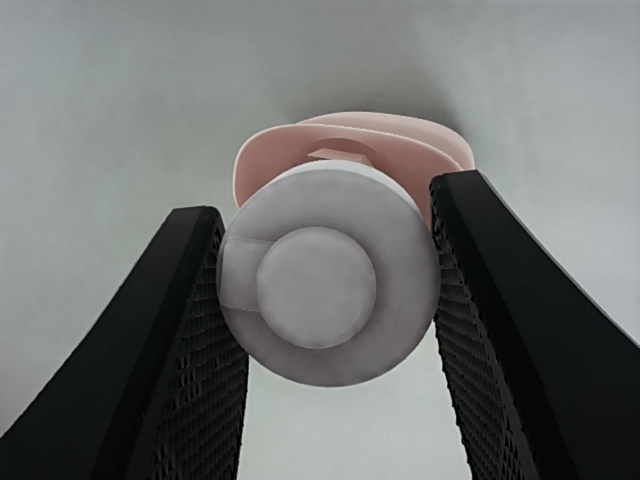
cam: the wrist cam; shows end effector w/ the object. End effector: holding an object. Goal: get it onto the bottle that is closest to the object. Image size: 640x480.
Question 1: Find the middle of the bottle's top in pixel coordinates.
[321, 215]

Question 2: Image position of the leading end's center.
[333, 254]

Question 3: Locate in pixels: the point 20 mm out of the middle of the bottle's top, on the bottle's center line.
[290, 242]

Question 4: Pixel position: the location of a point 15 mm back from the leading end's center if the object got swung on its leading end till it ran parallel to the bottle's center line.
[307, 287]

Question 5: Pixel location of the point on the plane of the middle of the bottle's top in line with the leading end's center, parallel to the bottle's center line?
[356, 225]

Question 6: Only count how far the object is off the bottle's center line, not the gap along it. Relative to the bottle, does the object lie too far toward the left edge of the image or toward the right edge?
It lies too far toward the right edge.

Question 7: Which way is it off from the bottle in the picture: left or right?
Right

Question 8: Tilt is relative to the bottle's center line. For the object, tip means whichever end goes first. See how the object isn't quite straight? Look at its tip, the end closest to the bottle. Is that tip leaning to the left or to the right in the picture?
Left

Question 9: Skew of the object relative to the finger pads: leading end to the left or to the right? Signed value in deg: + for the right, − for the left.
+2

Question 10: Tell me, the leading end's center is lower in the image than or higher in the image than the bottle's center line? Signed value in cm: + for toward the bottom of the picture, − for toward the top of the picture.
+0.14

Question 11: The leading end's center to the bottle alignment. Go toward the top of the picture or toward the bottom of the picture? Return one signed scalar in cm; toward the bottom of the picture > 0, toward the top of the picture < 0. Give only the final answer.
-0.14
